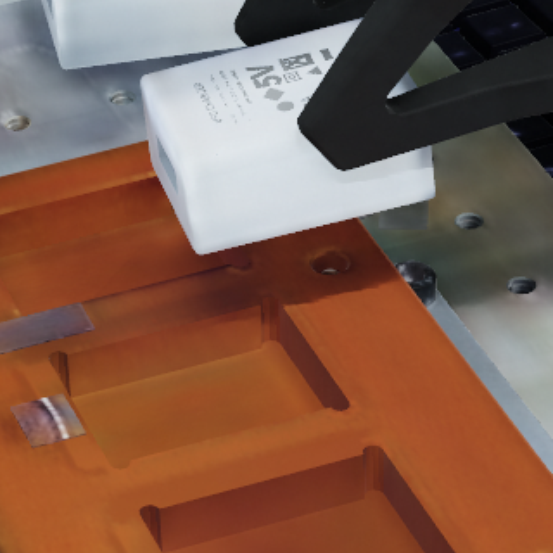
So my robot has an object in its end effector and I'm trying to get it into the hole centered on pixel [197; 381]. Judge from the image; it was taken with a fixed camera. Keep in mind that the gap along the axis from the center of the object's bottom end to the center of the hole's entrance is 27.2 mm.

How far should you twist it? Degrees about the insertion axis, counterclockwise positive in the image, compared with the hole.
+5
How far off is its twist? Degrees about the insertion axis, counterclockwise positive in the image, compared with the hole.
-5
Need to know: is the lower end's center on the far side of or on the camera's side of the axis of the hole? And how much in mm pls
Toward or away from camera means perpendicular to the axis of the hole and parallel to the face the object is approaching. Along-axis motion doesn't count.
24.0 mm to the far side
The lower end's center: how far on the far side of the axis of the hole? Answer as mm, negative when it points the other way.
+24.0
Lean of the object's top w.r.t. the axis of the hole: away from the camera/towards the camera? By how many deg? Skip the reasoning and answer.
2° towards
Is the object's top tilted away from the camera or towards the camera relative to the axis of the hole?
Towards
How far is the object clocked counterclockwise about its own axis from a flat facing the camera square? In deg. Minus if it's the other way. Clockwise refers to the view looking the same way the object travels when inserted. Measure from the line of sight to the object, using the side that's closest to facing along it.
+14
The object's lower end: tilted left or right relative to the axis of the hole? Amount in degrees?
3° right
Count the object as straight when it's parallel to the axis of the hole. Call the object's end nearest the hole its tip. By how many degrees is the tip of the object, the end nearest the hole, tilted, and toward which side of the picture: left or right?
3° to the right
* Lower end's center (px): [290, 184]
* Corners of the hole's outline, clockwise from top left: [44, 355], [276, 295], [354, 407], [112, 471]
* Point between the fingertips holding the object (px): [284, 98]
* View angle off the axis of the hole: 53°
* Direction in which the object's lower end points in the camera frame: [0.15, 0.82, 0.56]
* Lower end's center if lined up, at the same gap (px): [190, 262]
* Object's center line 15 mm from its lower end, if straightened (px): [287, 117]
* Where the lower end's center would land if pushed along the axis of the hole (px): [294, 301]
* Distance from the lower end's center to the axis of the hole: 30.7 mm
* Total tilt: 3°
